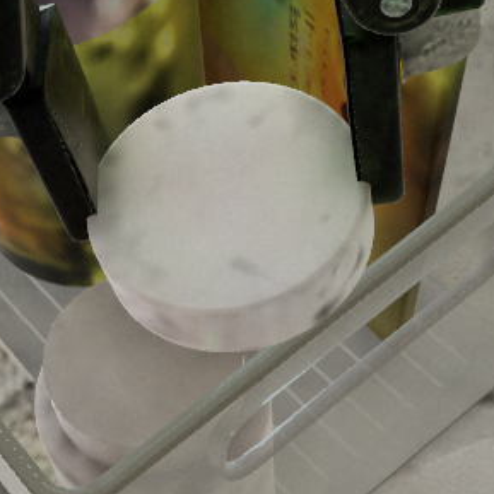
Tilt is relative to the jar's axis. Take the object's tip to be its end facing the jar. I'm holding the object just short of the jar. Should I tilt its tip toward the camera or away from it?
Toward the camera.

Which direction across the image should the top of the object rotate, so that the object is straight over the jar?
Right

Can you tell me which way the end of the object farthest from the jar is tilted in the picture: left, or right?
Left

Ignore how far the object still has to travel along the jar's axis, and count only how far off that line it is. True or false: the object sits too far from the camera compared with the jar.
True

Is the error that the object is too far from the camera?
Yes

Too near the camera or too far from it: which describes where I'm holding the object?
Too far from it.

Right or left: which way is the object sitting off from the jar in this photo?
right
